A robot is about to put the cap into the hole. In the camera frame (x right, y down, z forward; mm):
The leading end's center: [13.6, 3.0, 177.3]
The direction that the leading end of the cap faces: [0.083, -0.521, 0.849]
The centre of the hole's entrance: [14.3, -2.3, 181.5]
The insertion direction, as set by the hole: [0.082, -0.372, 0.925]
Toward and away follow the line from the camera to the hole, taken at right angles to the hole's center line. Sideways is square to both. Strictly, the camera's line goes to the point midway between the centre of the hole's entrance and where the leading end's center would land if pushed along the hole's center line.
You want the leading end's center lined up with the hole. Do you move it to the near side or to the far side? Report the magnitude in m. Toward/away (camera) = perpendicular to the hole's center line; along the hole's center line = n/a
near side, 0.0033 m
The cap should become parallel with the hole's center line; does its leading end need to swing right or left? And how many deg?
0°
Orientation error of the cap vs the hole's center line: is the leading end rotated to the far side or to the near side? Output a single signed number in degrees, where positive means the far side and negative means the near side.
-10
